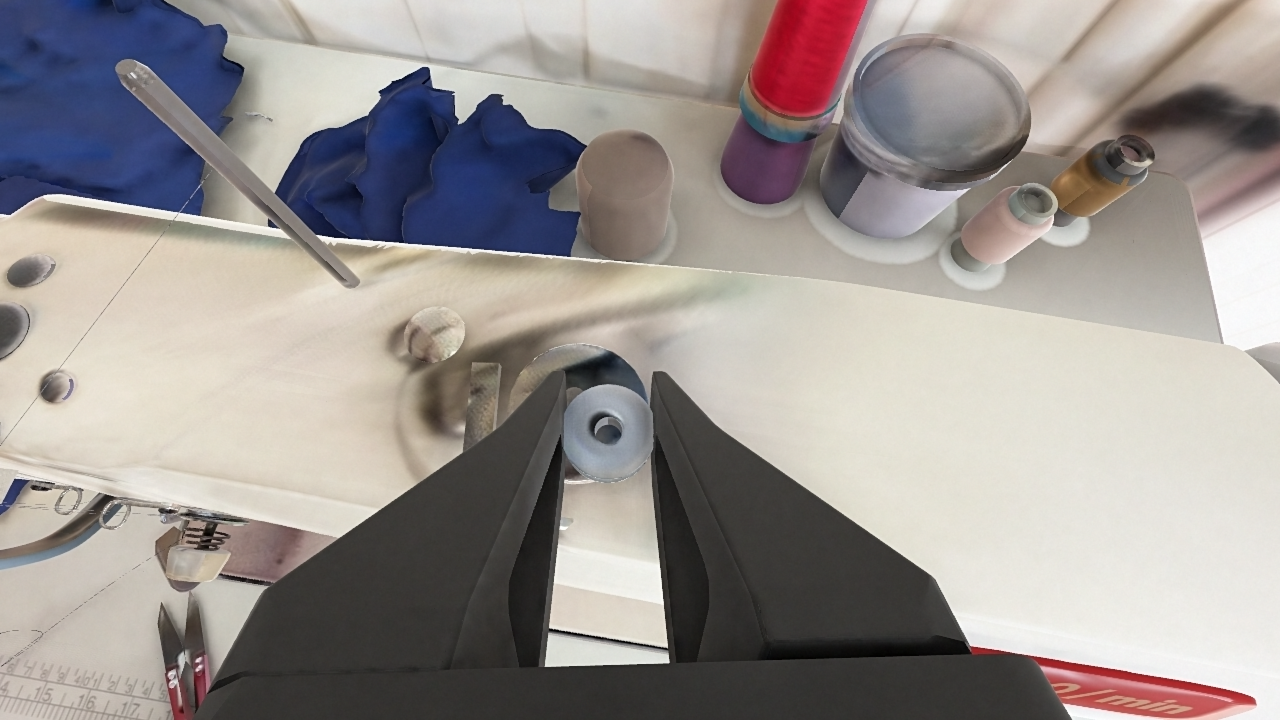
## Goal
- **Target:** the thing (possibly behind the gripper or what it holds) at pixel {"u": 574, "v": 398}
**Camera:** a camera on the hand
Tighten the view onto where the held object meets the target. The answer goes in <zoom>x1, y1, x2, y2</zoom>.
<zoom>480, 340, 670, 530</zoom>
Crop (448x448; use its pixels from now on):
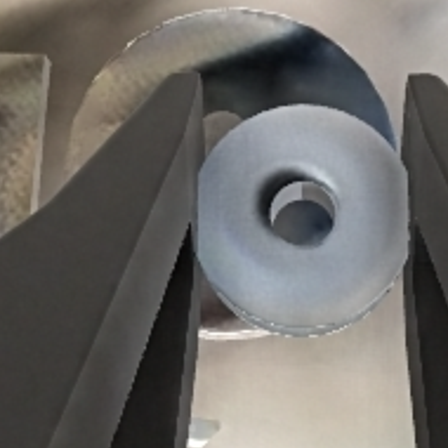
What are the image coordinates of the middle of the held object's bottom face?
(302, 229)
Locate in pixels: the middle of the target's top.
(221, 137)
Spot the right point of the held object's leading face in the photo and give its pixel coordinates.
(408, 230)
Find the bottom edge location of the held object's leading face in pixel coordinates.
(300, 337)
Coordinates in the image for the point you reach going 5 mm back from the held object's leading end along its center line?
(303, 220)
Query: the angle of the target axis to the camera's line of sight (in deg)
15 deg
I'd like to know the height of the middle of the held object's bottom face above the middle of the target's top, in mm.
2 mm
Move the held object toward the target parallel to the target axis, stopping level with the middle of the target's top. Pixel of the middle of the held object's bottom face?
(303, 232)
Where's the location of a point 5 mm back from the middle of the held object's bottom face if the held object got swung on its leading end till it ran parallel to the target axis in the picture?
(302, 220)
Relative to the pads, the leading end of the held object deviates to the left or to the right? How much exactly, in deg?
0 deg
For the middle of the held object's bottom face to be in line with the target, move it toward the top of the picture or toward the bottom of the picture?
Up
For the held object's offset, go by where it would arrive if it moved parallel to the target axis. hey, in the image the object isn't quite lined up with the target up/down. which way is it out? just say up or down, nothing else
down
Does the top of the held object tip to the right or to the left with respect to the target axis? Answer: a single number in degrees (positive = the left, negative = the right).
-1
